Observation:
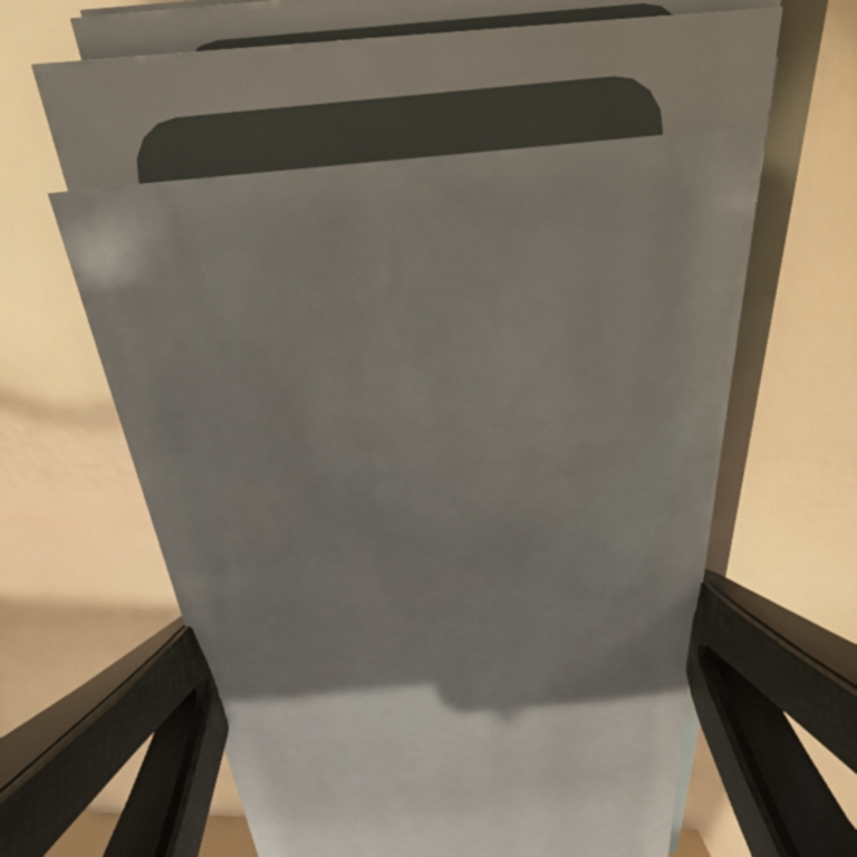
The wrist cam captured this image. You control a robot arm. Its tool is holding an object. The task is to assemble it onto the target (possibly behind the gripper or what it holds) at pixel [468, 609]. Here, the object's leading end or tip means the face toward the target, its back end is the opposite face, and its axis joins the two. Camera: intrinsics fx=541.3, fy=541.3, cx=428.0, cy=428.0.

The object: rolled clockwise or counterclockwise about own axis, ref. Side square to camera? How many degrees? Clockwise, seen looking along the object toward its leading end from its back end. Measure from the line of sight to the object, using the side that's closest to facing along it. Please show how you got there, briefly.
Across its leading end, its midline runs from [210, 671] to [693, 632]
Square to the camera, that would run from [211, 675] to [693, 628]
So it's rolled about 1° clockwise
Final answer: 1° clockwise
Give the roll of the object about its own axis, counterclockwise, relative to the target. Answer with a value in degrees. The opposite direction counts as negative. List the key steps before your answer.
Across its leading end, its midline runs from [210, 671] to [693, 632]
Matched to the target, that would run from [210, 673] to [693, 631]
So it's rolled about 0°
Final answer: 0
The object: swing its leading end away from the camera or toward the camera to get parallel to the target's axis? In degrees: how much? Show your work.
If it were straight, the object would be seen about 45° from end-on
It's seen about 44° from end-on
Its back end leans 45 - 44 = 1° toward the camera, so its leading end points away from the camera
Final answer: 1° toward
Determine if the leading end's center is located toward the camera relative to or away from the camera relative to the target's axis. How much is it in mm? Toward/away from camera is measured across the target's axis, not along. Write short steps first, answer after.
Leading end at [452, 652], target at [468, 609]
Gap along the axis ≈ 5.1 mm
Pushed straight on, it lands at [450, 630]
Its miss has a component of 18.4 px away from the camera
Scale that way ≈ 4.38 px/mm
Offset = 18.4 / 4.38 = 4.2 mm
Final answer: 4.2 mm away
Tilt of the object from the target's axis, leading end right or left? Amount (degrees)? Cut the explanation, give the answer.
0°
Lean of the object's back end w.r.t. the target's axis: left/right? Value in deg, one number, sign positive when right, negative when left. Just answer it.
0
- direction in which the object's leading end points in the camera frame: [-0.03, -0.37, 0.93]
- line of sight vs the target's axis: 42°
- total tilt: 1°
